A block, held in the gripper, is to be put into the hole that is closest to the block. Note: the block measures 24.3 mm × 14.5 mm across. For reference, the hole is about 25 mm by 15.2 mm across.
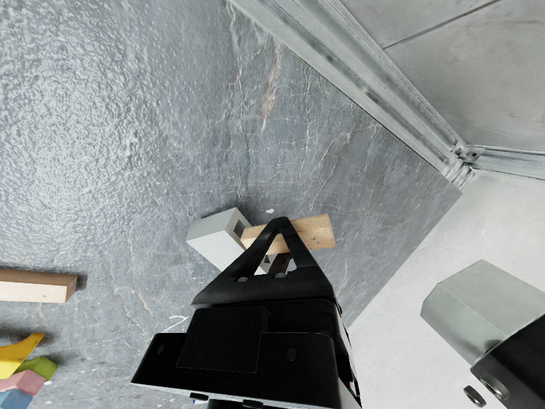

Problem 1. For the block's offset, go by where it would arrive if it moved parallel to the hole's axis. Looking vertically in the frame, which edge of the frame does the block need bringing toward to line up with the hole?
The top edge
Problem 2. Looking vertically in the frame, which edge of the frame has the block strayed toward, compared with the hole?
The bottom edge
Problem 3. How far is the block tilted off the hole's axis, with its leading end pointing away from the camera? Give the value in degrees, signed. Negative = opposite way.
-6
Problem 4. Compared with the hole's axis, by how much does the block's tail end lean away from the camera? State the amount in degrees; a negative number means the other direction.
6
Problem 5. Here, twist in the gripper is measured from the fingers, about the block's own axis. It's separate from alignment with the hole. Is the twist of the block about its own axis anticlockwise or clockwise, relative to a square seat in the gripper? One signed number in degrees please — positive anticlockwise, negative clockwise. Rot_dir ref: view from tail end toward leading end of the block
0
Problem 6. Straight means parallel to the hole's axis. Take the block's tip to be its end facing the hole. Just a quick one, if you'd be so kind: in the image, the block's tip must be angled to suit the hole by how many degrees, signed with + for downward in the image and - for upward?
+4°
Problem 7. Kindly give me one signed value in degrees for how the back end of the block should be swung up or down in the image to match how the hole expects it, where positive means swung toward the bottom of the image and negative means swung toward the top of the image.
-4°
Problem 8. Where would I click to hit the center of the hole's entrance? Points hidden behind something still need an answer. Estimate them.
(243, 233)
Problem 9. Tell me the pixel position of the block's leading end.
(248, 242)
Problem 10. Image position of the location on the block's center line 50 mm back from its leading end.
(300, 234)
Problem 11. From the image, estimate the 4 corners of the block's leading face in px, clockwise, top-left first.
(244, 227), (255, 244), (251, 256), (239, 240)
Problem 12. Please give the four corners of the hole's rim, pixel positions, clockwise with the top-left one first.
(238, 218), (252, 235), (248, 247), (233, 231)
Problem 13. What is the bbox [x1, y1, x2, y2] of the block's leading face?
[239, 227, 255, 256]
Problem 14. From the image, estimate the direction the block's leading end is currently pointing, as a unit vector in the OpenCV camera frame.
[-0.92, 0.20, 0.34]
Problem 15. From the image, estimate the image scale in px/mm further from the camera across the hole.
0.6
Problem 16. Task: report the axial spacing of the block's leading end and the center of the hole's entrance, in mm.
3 mm
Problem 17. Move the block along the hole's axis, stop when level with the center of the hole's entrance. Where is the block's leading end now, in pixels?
(245, 242)
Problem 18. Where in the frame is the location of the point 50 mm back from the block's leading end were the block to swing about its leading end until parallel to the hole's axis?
(297, 231)
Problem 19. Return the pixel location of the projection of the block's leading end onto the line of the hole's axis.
(246, 232)
